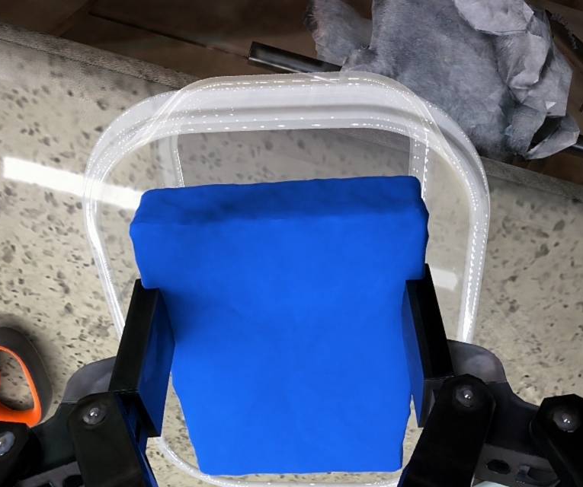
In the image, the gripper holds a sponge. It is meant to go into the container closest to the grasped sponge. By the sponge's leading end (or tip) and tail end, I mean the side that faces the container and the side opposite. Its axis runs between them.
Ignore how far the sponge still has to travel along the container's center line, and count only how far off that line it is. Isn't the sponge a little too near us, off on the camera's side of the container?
Yes

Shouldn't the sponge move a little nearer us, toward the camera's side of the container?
No

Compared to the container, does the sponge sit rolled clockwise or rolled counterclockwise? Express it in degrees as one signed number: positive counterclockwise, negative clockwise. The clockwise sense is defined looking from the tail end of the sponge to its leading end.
0

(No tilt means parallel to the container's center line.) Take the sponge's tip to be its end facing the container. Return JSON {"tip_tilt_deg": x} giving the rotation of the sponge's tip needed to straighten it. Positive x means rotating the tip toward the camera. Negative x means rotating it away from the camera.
{"tip_tilt_deg": -2}

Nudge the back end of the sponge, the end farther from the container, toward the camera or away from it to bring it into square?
Toward the camera

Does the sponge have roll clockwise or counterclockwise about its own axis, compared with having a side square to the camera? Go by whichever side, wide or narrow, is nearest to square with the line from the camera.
counterclockwise

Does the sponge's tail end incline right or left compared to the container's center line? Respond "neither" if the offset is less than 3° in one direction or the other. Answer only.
neither

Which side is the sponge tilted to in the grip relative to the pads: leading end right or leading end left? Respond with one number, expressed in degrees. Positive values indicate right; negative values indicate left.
2

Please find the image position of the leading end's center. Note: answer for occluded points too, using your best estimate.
(292, 330)

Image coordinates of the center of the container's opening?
(292, 350)

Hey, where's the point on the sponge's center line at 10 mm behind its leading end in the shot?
(291, 354)

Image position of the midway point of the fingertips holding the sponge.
(284, 278)

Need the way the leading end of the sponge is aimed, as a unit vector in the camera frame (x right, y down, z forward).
[0.03, -0.61, 0.79]

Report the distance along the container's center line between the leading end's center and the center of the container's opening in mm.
15 mm

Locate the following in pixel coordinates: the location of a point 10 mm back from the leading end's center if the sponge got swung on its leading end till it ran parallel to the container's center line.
(290, 353)

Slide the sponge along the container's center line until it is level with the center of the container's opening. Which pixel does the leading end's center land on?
(294, 299)
